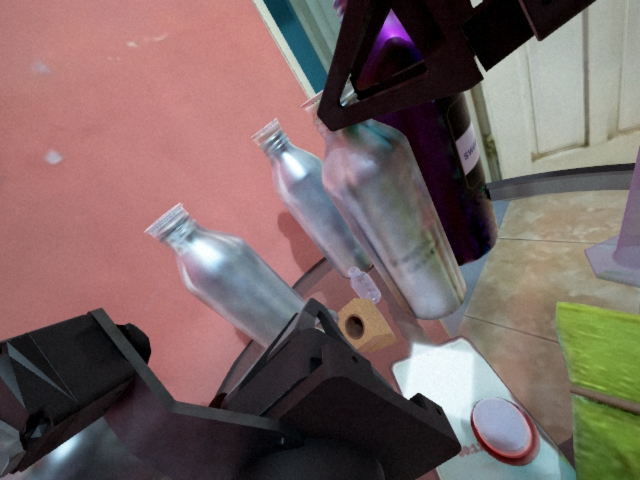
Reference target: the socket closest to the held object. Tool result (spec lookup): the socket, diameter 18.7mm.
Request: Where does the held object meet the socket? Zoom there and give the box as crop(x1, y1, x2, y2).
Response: crop(290, 260, 390, 360)
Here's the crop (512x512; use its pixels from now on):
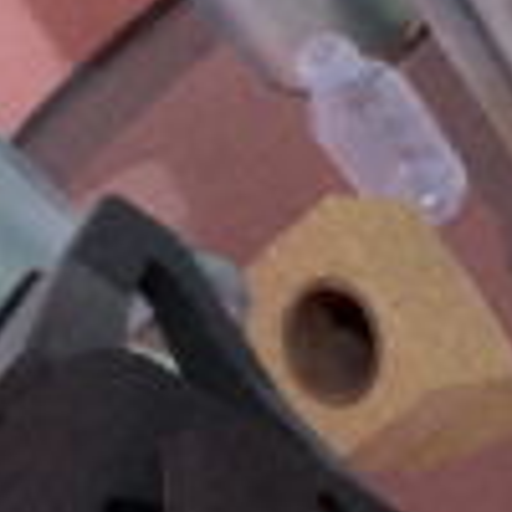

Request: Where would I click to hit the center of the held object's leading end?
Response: (208, 311)

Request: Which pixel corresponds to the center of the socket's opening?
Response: (330, 341)

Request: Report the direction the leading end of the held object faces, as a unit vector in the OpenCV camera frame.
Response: [0.62, 0.43, 0.65]

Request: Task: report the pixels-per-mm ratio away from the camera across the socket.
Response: 4.5

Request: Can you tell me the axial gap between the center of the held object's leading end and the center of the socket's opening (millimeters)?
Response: 35.4 mm

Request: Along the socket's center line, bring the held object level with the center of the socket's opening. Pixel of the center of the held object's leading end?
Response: (336, 302)

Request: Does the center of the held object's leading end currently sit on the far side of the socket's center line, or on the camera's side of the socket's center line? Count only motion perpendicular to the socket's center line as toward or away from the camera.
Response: camera's side

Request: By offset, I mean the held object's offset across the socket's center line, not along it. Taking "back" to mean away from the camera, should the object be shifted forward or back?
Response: back

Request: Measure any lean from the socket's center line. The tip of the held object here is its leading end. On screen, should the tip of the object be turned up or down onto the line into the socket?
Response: up

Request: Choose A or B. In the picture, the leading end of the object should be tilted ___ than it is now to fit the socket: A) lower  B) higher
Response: B

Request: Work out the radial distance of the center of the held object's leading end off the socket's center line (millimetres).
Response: 7.1 mm
